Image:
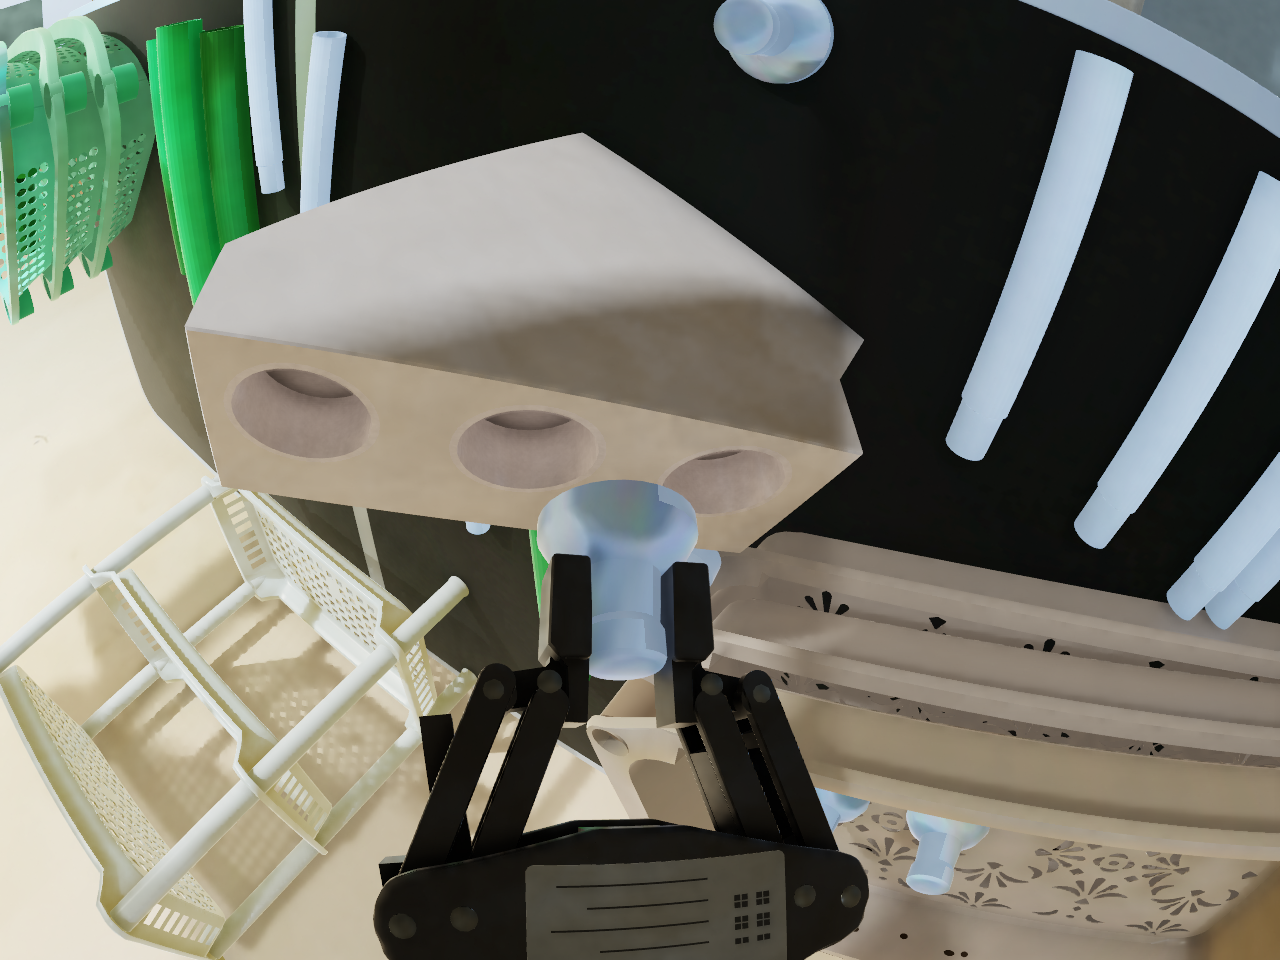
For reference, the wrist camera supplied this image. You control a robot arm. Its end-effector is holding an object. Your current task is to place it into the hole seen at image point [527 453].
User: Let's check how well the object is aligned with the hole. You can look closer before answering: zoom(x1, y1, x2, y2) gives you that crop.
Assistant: zoom(330, 290, 900, 860)
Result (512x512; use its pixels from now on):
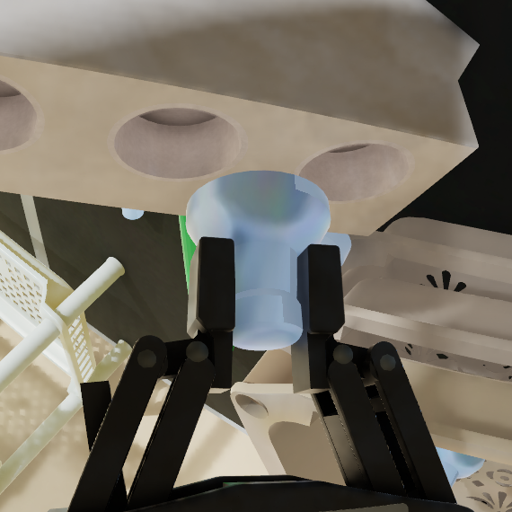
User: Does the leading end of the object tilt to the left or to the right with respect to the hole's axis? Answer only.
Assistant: Right
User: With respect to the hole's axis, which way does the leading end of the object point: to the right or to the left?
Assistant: Right
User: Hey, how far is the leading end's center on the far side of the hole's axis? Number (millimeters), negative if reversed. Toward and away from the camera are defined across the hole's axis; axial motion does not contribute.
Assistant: -8.6
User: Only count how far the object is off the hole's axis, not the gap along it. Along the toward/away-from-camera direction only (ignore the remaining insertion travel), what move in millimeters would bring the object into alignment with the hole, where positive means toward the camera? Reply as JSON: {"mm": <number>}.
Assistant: {"mm": -8.6}
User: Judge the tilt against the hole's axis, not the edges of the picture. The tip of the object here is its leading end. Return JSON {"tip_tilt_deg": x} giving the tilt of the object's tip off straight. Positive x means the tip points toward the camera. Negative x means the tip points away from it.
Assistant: {"tip_tilt_deg": -5}
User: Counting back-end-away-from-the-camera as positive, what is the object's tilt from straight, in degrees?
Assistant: -5 degrees
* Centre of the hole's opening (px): [177, 146]
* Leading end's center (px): [257, 212]
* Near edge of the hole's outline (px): [172, 107]
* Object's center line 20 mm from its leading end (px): [261, 286]
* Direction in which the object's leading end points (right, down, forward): [-0.06, -0.81, 0.59]
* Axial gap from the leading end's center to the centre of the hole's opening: 25.9 mm
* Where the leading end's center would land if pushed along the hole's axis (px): [251, 126]
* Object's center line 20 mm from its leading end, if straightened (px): [263, 289]
